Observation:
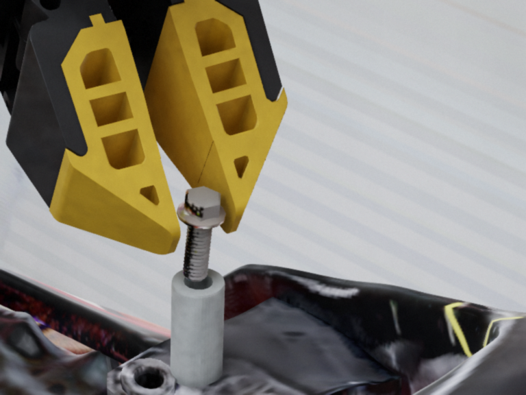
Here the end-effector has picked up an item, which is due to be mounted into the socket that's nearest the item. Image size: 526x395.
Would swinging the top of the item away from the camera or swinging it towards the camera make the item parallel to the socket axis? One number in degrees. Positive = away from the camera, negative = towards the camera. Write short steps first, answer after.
If it were straight, the item would be seen about 57° from end-on
It's seen about 55° from end-on
Its top leans 57 - 55 = 2° towards the camera, so its leading end points away from the camera
So: 2
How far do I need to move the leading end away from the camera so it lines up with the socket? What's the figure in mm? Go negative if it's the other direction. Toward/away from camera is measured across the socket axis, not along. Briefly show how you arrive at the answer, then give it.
Leading end at (194, 276), socket at (198, 281)
Gap along the axis ≈ 2.0 mm
Pushed straight in, it lands at (194, 282)
Its miss has a component of 0.7 px towards the camera
Scale that way ≈ 1.93 px/mm
Offset = 0.7 / 1.93 = 0.4 mm
So: 0.4
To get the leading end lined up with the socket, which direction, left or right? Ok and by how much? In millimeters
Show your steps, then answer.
Leading end at (194, 276), socket at (198, 281)
Gap along the axis ≈ 2.0 mm
Pushed straight in, it lands at (194, 282)
Its miss has a component of 3.6 px left
Scale that way ≈ 3.5 px/mm
Offset = 3.6 / 3.5 = 1.0 mm
So: right, 1.0 mm
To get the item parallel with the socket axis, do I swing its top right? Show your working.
Leading end at (194, 276)
20 mm back along its center line: (199, 218)
If it were straight, that would be at (196, 216)
The difference has a component of 3.9 px right
At about 3.57 px/mm, that's 3.9 / 3.57 = 1.1 mm
Its top leans asin(1.1 / 20) = 3° that way, so its leading end points left
So: no
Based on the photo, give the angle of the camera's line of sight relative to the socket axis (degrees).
56°
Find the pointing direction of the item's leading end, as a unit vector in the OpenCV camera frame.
[-0.09, 0.84, 0.54]
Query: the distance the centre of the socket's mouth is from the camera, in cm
58.8 cm
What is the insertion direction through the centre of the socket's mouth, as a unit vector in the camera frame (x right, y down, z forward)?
[-0.03, 0.86, 0.52]
